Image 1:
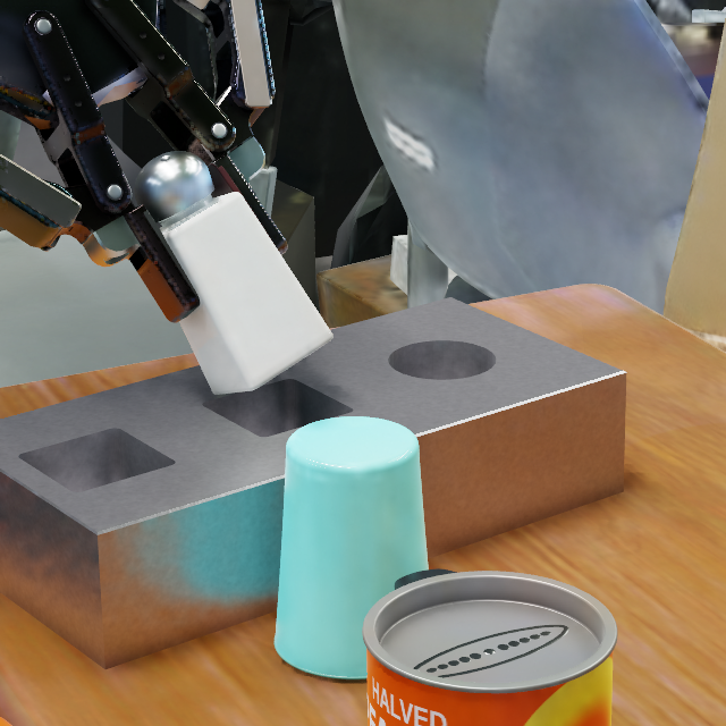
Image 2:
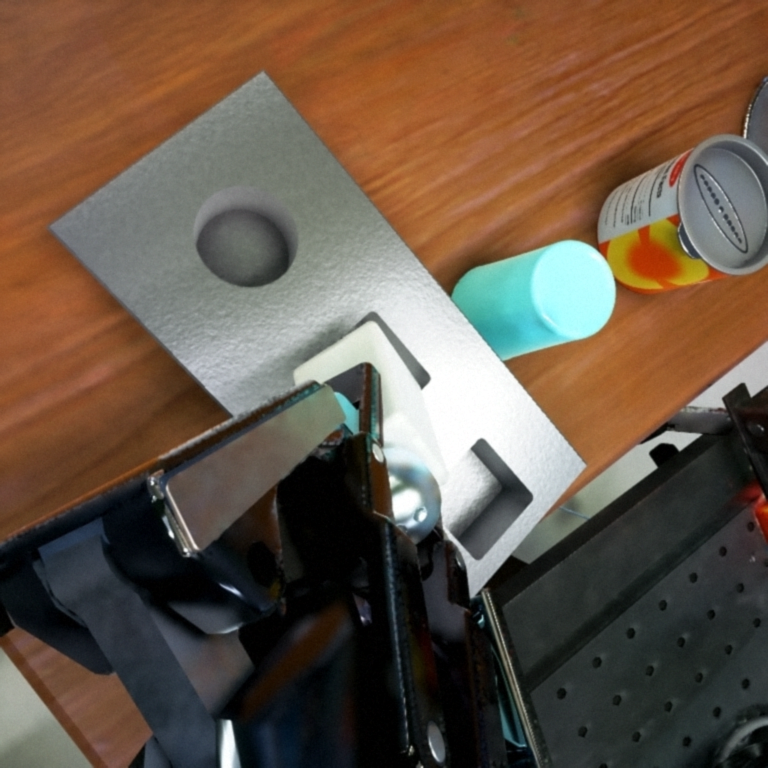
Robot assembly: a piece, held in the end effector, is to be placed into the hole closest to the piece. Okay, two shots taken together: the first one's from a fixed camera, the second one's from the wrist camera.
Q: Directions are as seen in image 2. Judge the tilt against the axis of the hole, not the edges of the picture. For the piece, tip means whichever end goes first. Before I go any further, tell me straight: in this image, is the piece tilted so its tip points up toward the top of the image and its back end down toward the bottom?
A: Yes

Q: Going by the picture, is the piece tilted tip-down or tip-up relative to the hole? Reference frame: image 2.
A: tip-up

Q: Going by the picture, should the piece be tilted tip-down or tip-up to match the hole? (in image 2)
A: tip-down

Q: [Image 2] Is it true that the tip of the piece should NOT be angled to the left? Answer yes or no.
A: no

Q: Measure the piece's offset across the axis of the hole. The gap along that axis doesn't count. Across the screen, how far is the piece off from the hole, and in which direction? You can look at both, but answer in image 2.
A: 8.0 mm to the left

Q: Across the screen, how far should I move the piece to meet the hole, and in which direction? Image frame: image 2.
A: 8.0 mm to the right

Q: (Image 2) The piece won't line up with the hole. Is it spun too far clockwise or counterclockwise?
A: It's spun 4° too far clockwise.

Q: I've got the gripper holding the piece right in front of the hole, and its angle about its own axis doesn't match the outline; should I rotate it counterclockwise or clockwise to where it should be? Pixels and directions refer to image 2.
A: Rotate it 4° counterclockwise.

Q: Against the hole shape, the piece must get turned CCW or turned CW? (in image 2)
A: CCW

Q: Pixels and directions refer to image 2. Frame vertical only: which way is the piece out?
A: Toward the bottom

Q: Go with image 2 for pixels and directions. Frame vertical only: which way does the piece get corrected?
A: Toward the top
